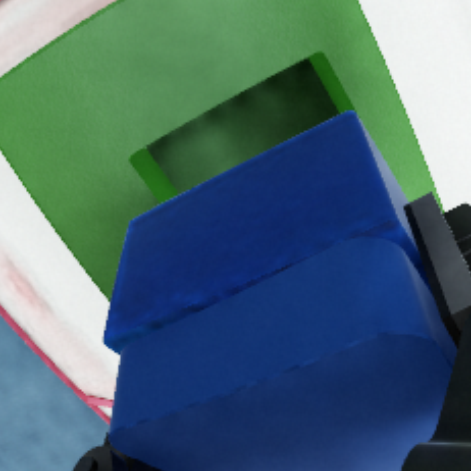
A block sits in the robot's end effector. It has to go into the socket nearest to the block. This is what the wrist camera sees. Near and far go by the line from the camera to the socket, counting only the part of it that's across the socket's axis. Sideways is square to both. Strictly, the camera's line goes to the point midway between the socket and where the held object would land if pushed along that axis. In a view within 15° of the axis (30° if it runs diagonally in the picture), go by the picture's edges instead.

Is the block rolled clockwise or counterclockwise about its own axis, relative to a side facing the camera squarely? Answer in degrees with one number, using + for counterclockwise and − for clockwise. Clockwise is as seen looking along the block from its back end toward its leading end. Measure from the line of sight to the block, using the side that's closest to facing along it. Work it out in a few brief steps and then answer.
Across its leading end, its midline runs from [193, 285] to [408, 190]
Square to the camera, that would run from [174, 256] to [414, 224]
So it's rolled about 22° counterclockwise
Answer: 22

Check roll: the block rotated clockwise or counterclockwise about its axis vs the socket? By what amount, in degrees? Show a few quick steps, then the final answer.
Across its leading end, its midline runs from [193, 285] to [408, 190]
Matched to the socket, that would run from [189, 281] to [410, 195]
So it's rolled about 3° counterclockwise
Answer: 3 deg counterclockwise

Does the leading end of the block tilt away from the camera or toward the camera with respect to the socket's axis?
toward

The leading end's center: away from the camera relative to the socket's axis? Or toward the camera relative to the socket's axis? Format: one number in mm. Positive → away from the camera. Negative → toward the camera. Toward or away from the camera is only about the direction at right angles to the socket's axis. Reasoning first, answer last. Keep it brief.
Leading end at [294, 241], socket at [276, 184]
Gap along the axis ≈ 29.5 mm
Pushed straight in, it lands at [275, 201]
Its miss has a component of 14.1 px away from the camera
Scale that way ≈ 2.94 px/mm
Offset = 14.1 / 2.94 = 4.8 mm
Answer: 4.8

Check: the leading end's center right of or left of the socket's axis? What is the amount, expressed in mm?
2.6 mm left
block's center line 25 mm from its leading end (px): [304, 315]
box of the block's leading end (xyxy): [128, 99, 438, 336]
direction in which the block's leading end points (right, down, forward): [-0.09, -0.61, 0.79]
